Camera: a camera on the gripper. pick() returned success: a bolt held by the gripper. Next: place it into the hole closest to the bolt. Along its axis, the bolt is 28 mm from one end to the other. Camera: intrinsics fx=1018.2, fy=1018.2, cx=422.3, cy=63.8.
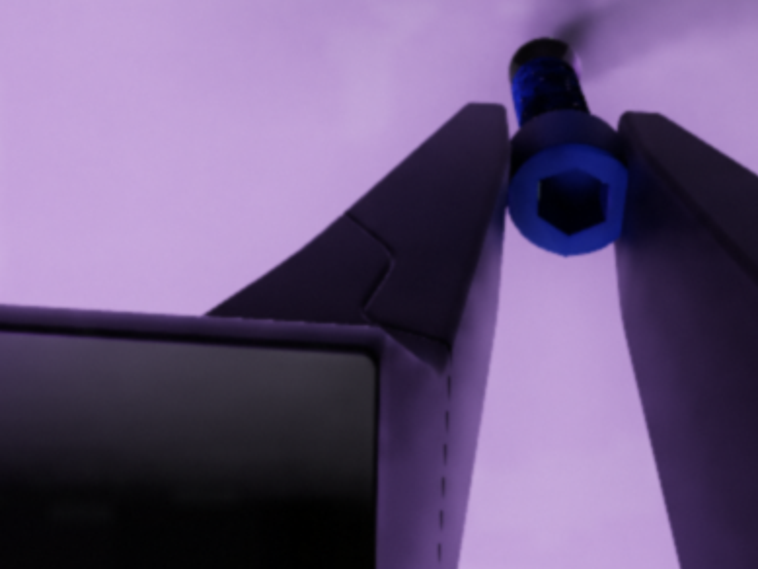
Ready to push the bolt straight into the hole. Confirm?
No. Swing the bolt's tail end 2.4 degrees right and 4.0 degrees closer to the camera, pivoting on its leading end. Then guide it straight in.
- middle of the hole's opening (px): (544, 72)
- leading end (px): (544, 85)
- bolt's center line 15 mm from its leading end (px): (552, 140)
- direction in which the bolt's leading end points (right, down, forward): [0.06, -0.38, 0.92]
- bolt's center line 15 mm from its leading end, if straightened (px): (556, 130)
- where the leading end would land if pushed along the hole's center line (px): (541, 72)
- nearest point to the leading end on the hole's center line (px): (548, 85)
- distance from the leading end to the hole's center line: 0.4 mm
